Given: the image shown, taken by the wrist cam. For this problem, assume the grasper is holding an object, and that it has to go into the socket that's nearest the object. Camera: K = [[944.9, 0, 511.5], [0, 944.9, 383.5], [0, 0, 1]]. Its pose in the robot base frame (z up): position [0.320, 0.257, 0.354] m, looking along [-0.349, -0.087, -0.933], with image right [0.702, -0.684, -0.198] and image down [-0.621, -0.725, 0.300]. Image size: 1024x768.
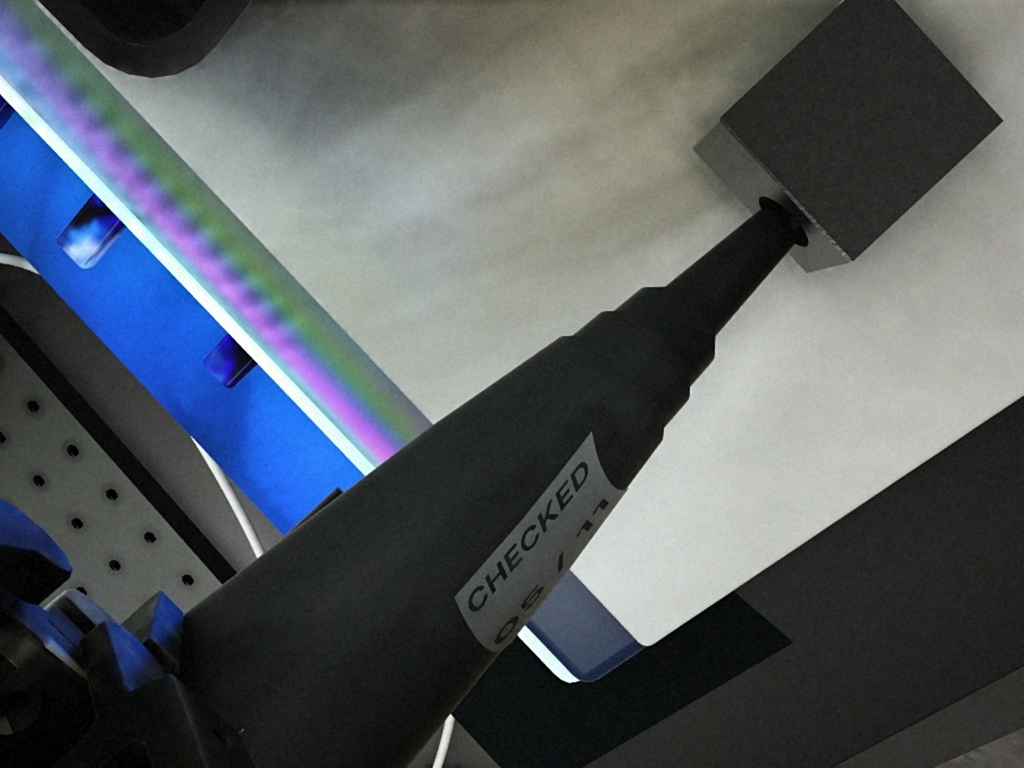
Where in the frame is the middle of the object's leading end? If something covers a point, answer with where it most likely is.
(775, 228)
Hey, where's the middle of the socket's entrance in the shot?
(783, 221)
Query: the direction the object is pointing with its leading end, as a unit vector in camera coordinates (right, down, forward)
[0.72, -0.67, 0.19]
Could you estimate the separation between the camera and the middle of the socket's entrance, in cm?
19.9 cm
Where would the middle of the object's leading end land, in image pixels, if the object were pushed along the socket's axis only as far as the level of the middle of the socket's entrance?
(780, 223)
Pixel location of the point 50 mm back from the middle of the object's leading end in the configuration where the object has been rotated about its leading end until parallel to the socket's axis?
(595, 397)
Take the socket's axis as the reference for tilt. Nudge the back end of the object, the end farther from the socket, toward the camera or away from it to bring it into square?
Away from it
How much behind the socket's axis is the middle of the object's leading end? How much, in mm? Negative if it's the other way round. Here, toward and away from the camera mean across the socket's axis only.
2
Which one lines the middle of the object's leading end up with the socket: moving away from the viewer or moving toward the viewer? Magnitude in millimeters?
toward, 2 mm
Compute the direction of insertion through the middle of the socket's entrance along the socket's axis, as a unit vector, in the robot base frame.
[0.94, 0.00, -0.33]
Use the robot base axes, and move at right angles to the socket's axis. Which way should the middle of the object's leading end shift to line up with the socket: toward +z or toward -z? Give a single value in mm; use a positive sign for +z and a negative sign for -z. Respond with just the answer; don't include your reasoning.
2
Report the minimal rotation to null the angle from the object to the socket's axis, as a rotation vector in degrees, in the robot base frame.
[0, -12, 1]
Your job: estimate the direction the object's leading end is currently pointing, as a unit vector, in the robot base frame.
[0.85, -0.02, -0.52]
